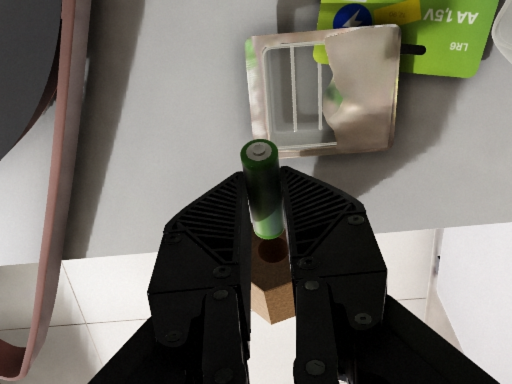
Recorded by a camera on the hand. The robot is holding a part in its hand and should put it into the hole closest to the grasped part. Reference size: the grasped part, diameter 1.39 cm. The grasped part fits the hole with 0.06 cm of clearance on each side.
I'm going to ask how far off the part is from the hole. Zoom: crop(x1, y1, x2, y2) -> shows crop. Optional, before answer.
crop(170, 140, 340, 310)
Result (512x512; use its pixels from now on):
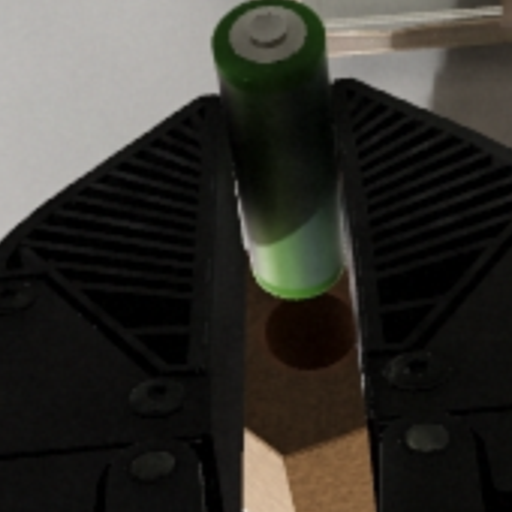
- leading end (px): [298, 262]
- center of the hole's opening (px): [310, 330]
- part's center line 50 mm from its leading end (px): [267, 28]
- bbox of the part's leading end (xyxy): [252, 224, 346, 302]
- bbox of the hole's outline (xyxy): [265, 291, 357, 370]
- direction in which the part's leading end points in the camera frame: [0.10, 0.62, 0.78]
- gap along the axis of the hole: 26 mm
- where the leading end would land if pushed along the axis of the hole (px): [315, 357]
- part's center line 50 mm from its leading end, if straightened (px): [256, 22]
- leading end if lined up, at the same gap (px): [294, 234]
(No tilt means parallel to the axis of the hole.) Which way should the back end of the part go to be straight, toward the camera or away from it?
Away from the camera, by 2°.
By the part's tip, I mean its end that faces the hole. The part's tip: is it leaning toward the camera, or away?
away
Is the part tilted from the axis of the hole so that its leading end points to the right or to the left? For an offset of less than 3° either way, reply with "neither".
neither
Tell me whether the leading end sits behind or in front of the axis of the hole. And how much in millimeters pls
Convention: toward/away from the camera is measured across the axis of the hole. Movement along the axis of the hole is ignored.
in front, 5 mm
